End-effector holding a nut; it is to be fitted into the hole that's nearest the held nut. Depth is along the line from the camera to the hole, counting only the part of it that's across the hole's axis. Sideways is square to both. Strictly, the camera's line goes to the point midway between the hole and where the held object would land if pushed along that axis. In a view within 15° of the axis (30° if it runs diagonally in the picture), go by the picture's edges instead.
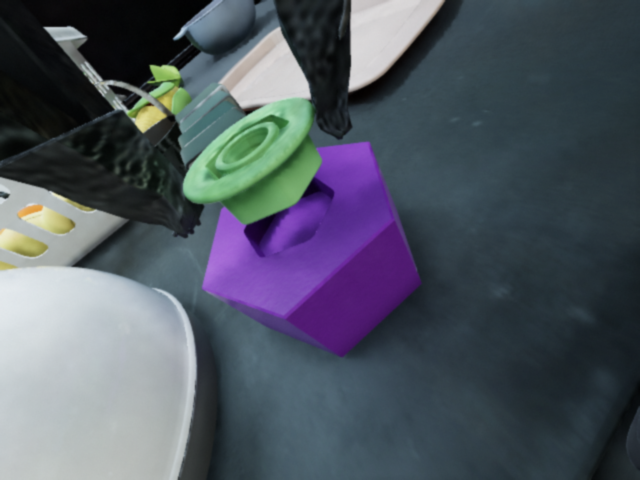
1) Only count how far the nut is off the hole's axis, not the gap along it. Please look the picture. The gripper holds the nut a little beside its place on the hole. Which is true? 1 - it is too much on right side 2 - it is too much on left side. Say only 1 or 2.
1

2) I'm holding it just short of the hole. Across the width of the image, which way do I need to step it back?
To the left.

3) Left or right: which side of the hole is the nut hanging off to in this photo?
right

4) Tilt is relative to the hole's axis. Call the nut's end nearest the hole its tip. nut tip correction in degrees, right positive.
2

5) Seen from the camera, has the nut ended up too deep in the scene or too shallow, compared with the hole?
Too shallow

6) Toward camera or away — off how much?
2.1 mm toward the camera.

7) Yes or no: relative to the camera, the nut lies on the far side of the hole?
No

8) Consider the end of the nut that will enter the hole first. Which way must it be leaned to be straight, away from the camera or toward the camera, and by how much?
Away from the camera, 3°

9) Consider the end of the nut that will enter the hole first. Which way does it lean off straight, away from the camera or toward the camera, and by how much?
Toward the camera, 3°

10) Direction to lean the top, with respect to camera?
Toward the camera.
